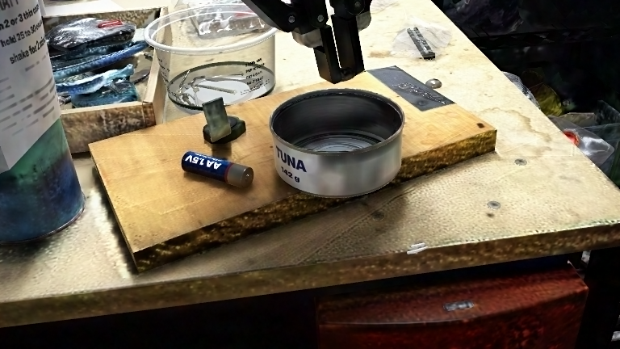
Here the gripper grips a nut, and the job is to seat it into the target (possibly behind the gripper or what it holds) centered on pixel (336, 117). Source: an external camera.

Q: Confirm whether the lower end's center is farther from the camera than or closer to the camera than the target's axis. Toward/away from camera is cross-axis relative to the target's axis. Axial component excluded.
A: farther

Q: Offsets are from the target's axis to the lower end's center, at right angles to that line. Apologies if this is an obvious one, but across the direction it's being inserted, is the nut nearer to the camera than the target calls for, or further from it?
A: further

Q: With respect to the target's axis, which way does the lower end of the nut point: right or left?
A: right

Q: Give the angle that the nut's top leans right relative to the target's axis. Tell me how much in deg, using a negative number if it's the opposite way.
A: -7
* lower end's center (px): (344, 76)
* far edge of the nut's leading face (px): (343, 72)
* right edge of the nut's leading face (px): (355, 74)
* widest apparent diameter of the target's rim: 131 px
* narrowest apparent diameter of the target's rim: 61 px
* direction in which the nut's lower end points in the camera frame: [0.19, 0.83, 0.53]
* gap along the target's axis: 18 mm
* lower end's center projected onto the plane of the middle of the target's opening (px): (345, 102)
